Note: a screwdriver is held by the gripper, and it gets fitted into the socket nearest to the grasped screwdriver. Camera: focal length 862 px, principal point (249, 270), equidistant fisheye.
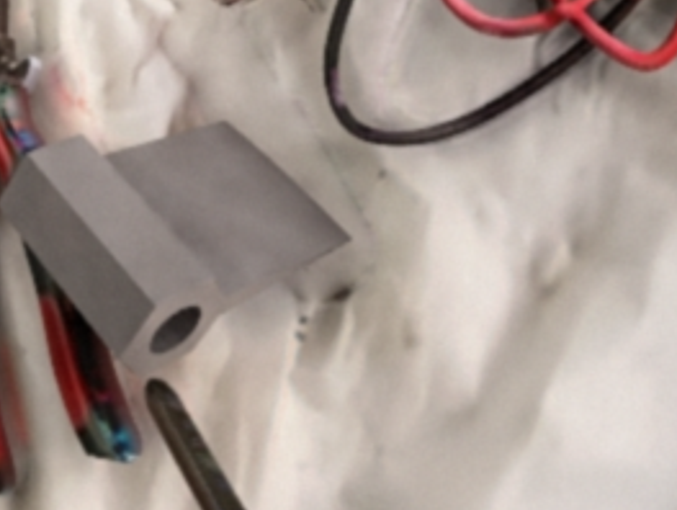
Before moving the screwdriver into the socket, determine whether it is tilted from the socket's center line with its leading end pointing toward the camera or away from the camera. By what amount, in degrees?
Away, 27°

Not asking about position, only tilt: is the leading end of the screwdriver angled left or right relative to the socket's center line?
Right

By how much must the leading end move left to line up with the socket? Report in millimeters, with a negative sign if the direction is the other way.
-9.5
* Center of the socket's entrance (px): (175, 330)
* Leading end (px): (151, 380)
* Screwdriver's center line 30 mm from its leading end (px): (210, 491)
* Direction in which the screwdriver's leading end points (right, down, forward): [-0.40, -0.49, 0.78]
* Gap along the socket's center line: 5.1 mm
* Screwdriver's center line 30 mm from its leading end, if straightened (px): (255, 504)
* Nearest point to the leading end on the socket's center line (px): (192, 349)
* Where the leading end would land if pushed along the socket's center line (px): (135, 361)
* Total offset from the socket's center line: 9.6 mm
